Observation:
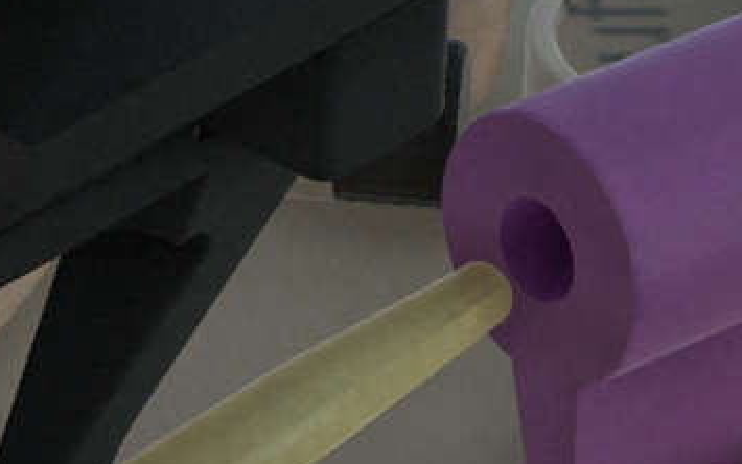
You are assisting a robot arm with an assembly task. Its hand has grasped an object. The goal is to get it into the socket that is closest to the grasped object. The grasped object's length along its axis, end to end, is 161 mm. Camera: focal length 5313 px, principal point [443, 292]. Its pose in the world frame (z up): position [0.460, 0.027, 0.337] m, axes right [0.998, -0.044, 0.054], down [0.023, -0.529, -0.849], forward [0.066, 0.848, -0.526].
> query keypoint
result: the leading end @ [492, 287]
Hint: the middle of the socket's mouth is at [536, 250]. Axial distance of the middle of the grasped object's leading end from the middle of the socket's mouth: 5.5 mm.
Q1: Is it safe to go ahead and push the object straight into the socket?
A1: Not yet. Swing the object's back end 8 deg up in the image and 6 deg farther from the camera, pivoting on its leading end. Move the object 1.9 mm up in the image and 2.6 mm closer to the camera. Then slide it straight in.
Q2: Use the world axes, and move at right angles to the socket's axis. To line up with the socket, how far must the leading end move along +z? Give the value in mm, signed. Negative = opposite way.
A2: 3.1
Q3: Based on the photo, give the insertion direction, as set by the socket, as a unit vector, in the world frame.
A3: [0.78, 0.62, 0.00]
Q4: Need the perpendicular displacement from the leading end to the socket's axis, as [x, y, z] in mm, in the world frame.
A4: [0.5, -0.6, 3.1]
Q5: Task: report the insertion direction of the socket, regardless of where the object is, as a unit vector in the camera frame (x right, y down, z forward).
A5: [0.75, -0.31, 0.58]
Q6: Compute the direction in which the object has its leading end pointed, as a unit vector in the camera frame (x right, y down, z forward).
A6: [0.62, -0.41, 0.66]
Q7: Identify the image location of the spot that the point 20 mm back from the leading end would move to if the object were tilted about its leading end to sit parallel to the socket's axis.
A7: [353, 345]
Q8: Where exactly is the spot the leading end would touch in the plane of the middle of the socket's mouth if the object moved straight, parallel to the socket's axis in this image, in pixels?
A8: [530, 271]
